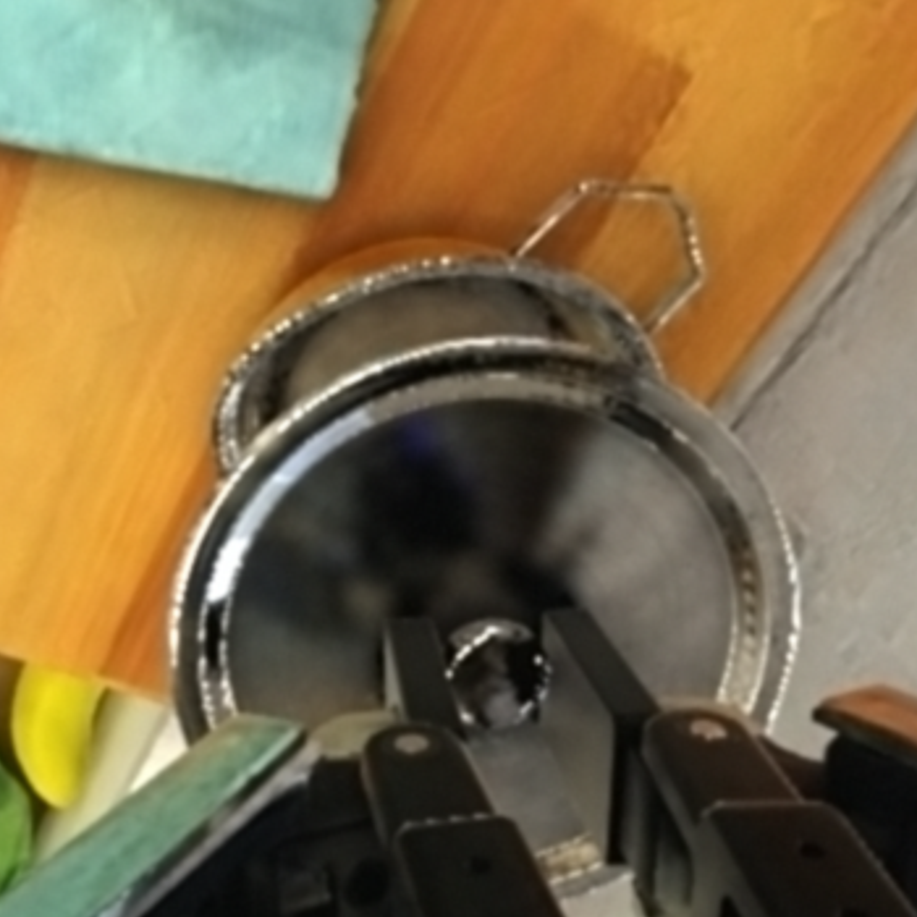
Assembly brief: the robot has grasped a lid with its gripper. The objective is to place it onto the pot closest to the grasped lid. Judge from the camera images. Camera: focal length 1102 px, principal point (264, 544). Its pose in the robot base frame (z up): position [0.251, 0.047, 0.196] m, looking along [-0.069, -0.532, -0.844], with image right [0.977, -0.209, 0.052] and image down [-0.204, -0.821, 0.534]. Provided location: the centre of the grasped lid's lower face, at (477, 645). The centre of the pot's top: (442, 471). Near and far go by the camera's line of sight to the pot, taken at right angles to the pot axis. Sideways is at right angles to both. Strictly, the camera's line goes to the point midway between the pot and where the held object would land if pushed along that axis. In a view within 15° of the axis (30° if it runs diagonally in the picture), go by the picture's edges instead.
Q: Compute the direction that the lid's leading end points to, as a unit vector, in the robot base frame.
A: [-0.01, -0.24, -0.97]

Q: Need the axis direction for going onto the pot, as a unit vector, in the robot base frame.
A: [0.00, 0.00, -1.00]

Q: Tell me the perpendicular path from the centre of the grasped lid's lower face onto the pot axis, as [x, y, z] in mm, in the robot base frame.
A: [6.8, -9.9, 0.0]

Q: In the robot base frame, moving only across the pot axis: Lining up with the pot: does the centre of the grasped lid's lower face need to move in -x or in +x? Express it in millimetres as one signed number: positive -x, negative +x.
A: -6.8

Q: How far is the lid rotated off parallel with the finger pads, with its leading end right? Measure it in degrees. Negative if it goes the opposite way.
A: 0

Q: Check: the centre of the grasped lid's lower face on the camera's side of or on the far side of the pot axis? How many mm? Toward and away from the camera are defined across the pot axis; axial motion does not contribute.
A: camera's side, 10.9 mm

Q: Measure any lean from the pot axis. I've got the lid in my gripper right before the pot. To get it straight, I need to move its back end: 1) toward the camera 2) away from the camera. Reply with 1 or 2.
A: 2

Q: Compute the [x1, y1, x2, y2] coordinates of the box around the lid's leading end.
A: [211, 381, 745, 871]

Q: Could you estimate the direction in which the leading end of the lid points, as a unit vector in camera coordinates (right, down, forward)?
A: [-0.01, -0.32, 0.95]

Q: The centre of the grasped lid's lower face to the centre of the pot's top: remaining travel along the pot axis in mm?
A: 73.0 mm

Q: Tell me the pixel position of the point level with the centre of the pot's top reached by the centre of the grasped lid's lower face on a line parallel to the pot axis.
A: (405, 439)

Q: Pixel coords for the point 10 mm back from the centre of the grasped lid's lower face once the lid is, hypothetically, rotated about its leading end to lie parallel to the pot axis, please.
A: (492, 686)
